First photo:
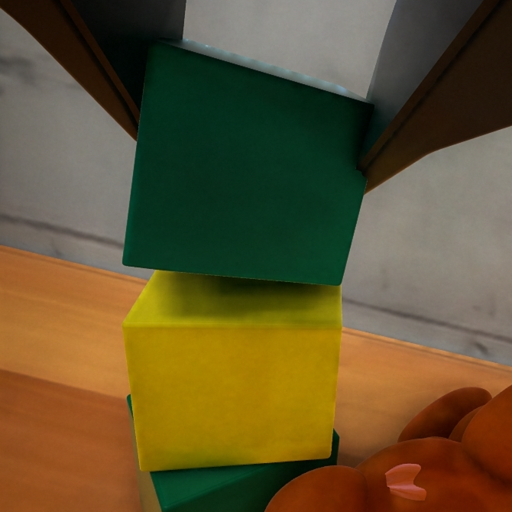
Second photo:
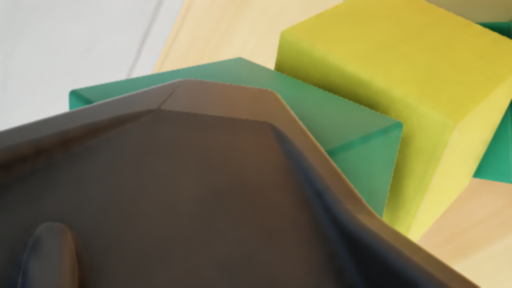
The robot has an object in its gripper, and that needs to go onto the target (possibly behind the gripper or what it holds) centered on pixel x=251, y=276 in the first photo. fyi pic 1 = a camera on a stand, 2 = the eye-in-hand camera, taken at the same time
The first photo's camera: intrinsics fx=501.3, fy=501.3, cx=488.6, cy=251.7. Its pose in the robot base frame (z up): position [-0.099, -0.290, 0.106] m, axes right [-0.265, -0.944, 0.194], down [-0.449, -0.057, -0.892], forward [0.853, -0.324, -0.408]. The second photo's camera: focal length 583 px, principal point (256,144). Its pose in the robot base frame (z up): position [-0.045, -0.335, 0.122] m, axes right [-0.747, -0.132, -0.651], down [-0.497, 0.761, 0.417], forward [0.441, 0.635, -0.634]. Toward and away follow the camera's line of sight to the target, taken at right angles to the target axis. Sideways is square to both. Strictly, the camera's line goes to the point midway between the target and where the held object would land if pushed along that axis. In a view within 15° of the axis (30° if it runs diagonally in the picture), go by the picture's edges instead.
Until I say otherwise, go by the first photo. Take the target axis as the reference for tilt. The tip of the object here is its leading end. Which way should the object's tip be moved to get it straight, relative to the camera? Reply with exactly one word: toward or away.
away

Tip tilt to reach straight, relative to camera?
5° away from the camera.

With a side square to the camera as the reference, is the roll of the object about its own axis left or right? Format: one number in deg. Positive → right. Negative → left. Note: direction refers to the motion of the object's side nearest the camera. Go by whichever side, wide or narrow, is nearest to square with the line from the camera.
6

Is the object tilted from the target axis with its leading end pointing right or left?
left

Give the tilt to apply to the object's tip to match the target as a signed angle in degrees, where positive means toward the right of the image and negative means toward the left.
+9°

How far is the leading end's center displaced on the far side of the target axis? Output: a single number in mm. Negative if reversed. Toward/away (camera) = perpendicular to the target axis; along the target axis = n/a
2

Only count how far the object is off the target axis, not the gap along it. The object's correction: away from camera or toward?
Toward the camera.

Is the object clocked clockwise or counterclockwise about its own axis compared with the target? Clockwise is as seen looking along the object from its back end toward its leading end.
counterclockwise

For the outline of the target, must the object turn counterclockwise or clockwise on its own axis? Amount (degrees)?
11° clockwise
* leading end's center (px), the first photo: (237,242)
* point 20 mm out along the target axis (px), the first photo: (251,163)
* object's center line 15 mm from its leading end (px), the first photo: (253,156)
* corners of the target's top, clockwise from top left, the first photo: (174,235), (341,245), (343,325), (117,323)
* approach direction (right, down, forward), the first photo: [-0.19, 0.89, 0.41]
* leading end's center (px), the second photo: (300,176)
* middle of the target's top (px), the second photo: (336,155)
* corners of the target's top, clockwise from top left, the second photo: (278,28), (457,123), (389,273), (252,177)
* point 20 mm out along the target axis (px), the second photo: (247,222)
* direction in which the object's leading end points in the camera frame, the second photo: [0.70, -0.24, 0.67]
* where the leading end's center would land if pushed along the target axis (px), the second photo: (321,160)
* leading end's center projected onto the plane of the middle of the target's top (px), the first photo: (237,270)
